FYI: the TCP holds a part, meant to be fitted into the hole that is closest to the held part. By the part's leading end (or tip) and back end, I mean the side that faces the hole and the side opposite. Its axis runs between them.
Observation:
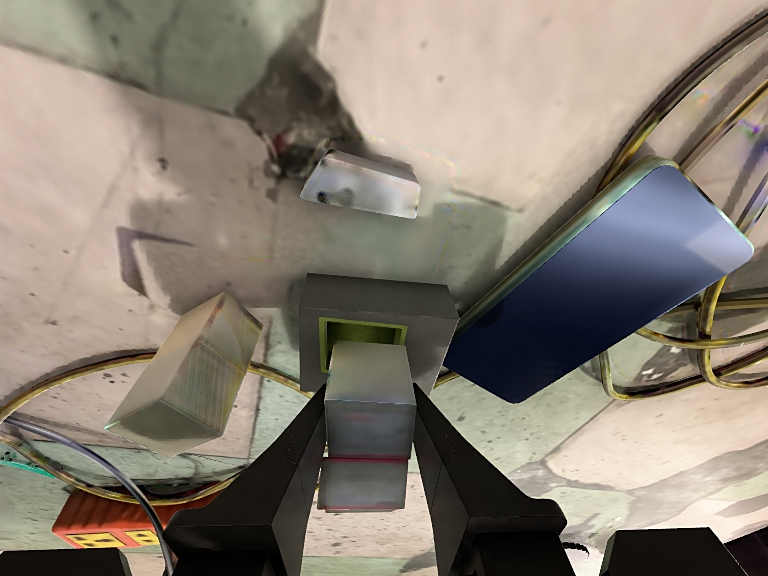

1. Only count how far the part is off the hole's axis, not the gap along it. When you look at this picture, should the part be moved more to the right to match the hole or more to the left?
left
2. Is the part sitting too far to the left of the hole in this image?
No
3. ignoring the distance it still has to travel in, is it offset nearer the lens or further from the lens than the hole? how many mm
further from the lens, 2.7 mm
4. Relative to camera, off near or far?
Far
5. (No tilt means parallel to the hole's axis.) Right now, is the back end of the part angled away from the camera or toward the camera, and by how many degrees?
Toward the camera, 12.0 degrees
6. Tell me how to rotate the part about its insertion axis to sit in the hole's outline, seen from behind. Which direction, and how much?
Clockwise, 3.3 degrees
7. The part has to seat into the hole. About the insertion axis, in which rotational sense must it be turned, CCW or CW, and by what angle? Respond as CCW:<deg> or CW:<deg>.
CW:3.3
